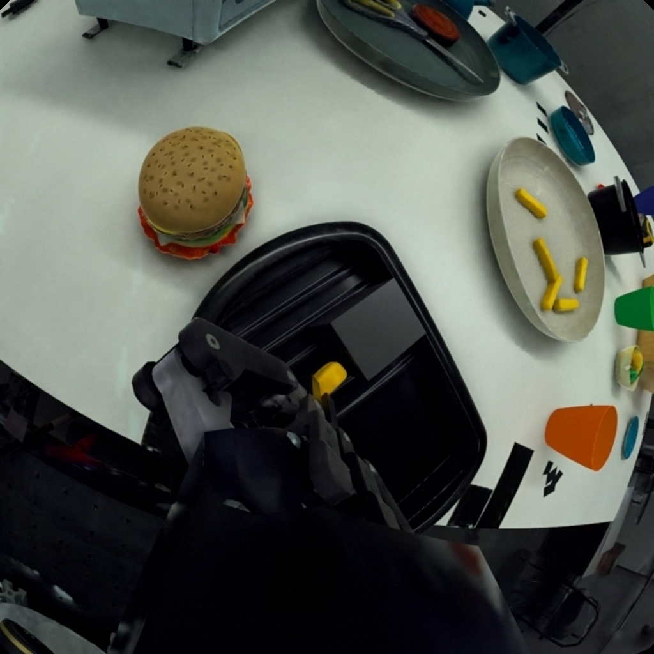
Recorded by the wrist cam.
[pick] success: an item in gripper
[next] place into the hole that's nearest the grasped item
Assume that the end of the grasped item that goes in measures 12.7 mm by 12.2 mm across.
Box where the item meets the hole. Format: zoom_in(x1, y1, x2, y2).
zoom_in(290, 320, 390, 420)
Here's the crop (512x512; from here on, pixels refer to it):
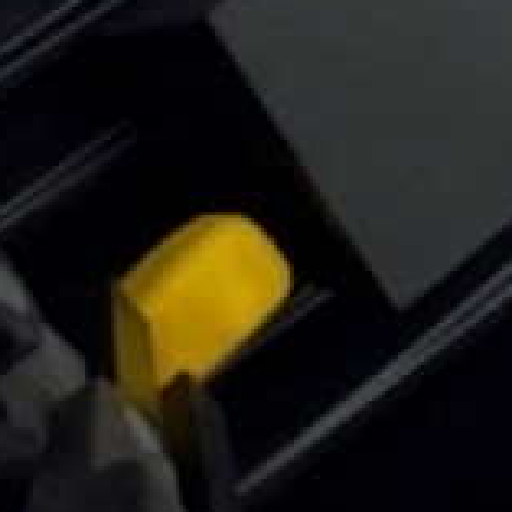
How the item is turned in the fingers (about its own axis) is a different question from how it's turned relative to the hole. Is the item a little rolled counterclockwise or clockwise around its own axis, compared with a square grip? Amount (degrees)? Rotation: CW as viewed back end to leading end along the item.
counterclockwise, 2°
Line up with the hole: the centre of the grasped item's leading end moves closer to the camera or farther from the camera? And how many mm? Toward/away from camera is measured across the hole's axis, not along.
closer, 0.2 mm
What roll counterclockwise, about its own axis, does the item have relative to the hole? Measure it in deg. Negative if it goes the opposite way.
0
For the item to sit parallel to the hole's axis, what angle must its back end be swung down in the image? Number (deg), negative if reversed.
-6
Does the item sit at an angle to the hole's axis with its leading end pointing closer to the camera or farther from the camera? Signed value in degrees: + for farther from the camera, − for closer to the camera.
+1
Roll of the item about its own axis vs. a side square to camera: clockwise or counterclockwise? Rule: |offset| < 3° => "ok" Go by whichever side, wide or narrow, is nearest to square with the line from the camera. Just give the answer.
clockwise
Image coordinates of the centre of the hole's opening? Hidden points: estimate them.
[299, 213]
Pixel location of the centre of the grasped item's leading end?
[261, 239]
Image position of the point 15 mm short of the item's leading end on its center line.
[166, 329]
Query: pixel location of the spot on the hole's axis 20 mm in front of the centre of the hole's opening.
[161, 317]
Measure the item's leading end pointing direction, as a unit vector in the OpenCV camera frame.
[0.72, -0.63, 0.30]
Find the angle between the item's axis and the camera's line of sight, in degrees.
76°
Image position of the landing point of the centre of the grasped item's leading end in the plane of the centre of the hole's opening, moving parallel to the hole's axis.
[297, 211]
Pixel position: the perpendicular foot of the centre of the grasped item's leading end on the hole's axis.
[262, 241]
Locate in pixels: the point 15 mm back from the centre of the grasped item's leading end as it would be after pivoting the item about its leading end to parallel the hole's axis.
[156, 318]
